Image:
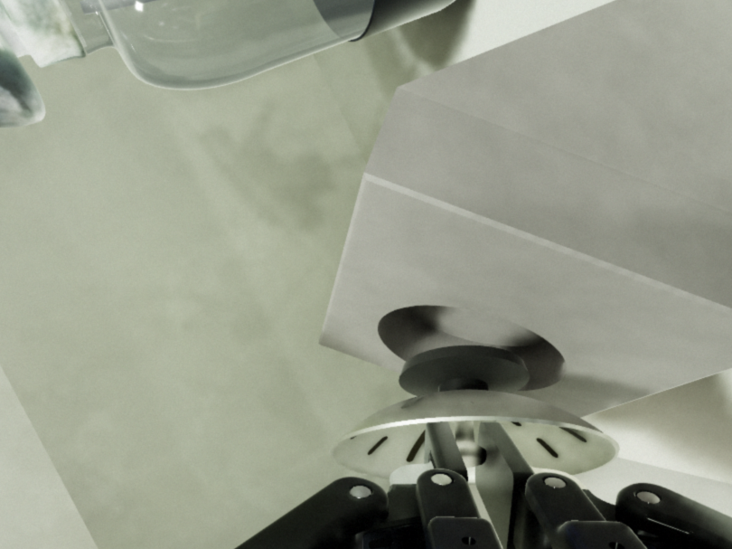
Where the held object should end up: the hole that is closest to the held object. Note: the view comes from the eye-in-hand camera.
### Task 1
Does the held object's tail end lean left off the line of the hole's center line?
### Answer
No
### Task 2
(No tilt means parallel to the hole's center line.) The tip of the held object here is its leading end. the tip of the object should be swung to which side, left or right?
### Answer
right
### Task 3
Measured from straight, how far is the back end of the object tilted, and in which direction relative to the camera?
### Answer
2.2°, toward the camera
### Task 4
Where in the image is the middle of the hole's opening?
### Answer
[466, 353]
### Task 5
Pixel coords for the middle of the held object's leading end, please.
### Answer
[462, 370]
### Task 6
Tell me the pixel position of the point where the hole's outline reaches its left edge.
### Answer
[377, 330]
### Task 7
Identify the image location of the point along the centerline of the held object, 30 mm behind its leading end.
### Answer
[467, 461]
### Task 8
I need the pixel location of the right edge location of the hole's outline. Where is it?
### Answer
[563, 377]
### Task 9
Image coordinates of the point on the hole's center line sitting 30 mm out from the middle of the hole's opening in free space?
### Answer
[445, 437]
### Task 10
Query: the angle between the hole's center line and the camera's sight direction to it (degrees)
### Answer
67.3°
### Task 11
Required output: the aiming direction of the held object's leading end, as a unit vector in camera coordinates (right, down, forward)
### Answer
[0.04, -0.90, 0.43]
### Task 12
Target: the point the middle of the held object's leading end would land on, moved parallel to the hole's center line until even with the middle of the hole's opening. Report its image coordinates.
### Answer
[466, 351]
